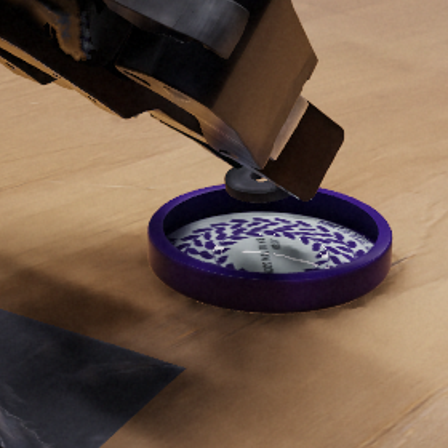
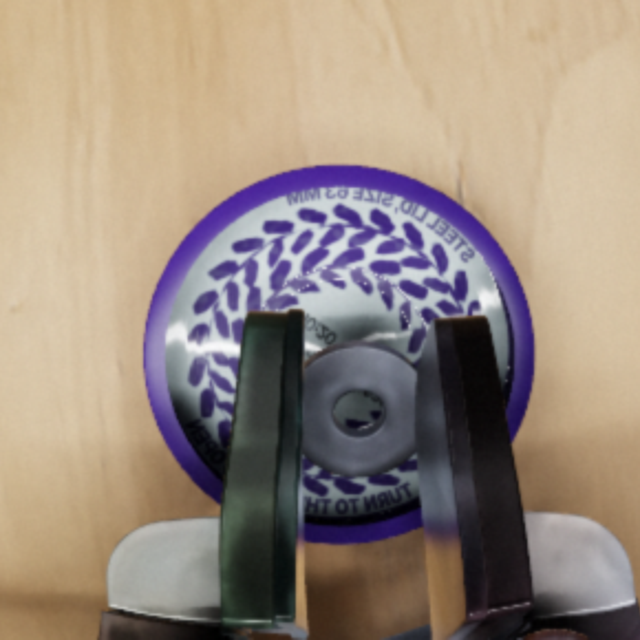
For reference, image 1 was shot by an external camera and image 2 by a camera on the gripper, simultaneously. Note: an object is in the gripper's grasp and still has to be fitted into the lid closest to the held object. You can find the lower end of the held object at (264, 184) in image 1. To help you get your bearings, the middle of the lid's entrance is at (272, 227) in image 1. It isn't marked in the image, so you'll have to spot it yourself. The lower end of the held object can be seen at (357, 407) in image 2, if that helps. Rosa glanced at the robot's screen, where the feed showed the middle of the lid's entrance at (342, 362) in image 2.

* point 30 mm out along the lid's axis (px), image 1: (276, 122)
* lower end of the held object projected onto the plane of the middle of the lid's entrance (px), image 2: (349, 389)
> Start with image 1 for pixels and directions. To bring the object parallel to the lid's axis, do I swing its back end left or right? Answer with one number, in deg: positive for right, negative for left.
8
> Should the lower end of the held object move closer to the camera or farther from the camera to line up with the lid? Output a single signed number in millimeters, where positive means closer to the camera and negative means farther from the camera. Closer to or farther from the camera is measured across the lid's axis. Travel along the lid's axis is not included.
-3.9
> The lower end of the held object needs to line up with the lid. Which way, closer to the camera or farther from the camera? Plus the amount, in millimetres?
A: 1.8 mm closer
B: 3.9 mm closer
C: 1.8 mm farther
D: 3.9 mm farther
D
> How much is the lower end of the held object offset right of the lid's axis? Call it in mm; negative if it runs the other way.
-2.4
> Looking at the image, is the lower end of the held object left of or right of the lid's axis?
left
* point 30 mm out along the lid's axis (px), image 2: (360, 399)
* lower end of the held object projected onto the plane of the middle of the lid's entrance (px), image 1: (263, 232)
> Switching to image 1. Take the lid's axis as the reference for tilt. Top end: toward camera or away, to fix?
away
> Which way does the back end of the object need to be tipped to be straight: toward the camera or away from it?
The back end needs to be tipped away from the camera.
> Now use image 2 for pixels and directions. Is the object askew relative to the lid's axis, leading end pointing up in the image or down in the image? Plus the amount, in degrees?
9 degrees up
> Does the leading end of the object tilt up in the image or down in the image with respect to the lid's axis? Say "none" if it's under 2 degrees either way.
up
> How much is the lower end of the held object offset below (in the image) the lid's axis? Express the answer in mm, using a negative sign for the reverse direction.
4.4
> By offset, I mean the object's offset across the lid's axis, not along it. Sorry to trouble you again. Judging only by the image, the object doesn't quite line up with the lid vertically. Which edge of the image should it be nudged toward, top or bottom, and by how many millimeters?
Top, 4.4 mm
